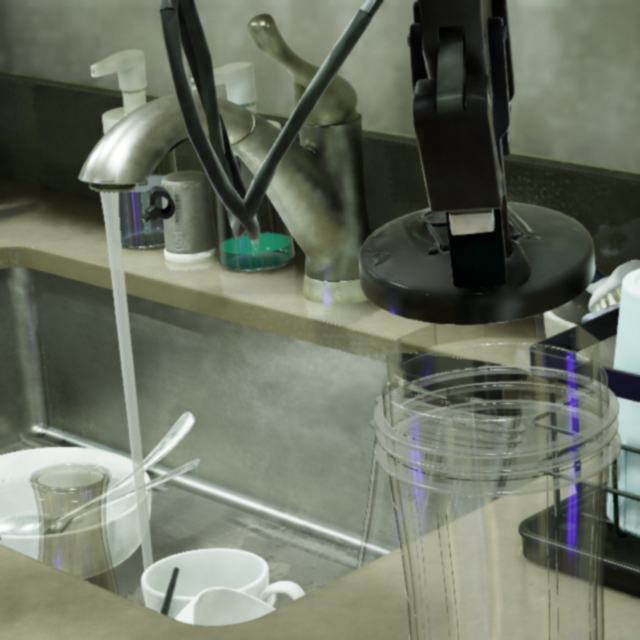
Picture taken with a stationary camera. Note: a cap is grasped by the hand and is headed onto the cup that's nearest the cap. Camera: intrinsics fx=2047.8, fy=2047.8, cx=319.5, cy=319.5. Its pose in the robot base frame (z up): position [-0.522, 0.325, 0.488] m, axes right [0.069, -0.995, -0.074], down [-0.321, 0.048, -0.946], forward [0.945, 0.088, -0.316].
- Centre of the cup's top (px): (492, 348)
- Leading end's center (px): (476, 274)
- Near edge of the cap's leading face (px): (479, 325)
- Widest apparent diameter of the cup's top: 212 px
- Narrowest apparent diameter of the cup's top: 71 px
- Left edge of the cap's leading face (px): (359, 280)
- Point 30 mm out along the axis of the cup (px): (489, 280)
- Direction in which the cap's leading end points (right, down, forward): [0.09, 0.90, 0.43]
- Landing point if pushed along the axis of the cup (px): (480, 345)

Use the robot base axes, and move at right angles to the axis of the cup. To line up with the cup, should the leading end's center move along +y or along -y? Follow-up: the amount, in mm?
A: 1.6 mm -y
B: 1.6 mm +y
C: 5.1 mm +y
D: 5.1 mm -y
D

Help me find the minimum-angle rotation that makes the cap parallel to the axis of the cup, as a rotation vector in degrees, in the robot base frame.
[0, 7, 0]

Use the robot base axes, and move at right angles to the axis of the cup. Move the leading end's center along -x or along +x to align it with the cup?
-x

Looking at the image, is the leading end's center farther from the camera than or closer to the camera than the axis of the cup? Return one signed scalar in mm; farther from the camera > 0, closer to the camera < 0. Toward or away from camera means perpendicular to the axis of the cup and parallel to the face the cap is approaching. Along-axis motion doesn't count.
5.3

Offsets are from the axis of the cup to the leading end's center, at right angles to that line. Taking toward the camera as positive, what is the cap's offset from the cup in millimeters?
-5.3 mm

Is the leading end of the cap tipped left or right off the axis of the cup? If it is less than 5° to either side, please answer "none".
none

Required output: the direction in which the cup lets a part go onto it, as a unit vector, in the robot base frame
[0.00, 0.00, -1.00]

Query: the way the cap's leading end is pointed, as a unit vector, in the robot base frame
[0.12, 0.00, -0.99]

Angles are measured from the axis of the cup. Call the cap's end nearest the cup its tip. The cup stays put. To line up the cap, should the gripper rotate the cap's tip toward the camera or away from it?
Rotate the tip 7° toward the camera.

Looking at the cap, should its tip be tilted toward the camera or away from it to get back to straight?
toward
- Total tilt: 7°
